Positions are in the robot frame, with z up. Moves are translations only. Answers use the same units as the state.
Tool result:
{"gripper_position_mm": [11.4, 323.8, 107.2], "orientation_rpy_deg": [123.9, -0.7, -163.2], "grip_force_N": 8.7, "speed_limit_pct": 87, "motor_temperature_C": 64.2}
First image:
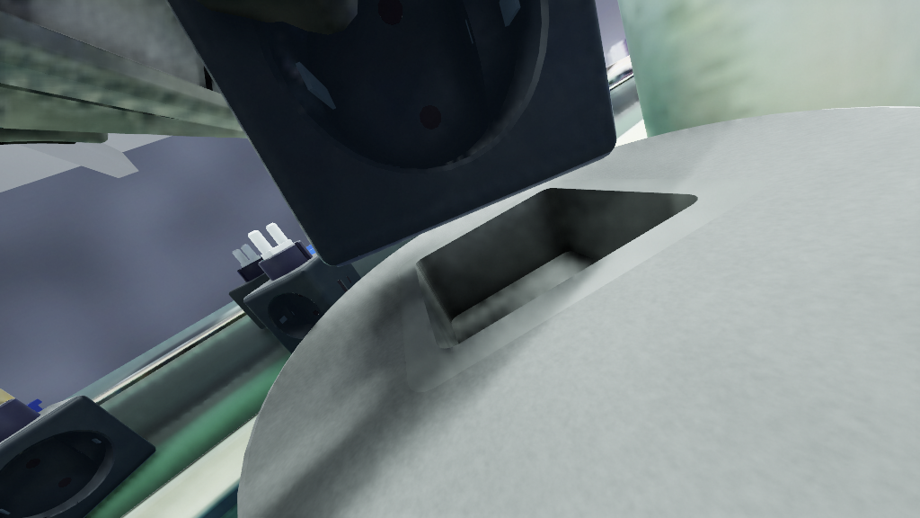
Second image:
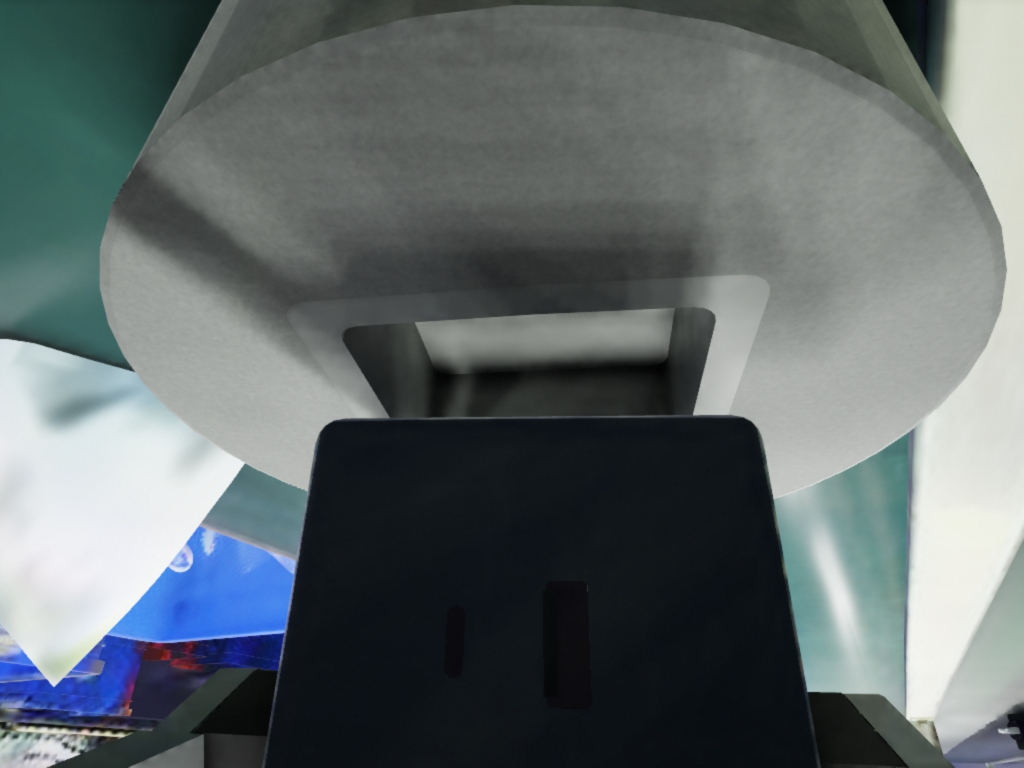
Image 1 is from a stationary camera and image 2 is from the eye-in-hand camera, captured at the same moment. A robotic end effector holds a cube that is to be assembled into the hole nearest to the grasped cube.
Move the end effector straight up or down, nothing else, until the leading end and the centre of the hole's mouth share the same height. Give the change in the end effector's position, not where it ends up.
[0.0, 0.0, -17.4]
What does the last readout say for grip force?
8.7 N
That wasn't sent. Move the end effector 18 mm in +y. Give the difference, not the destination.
[0.0, 18.0, 0.0]
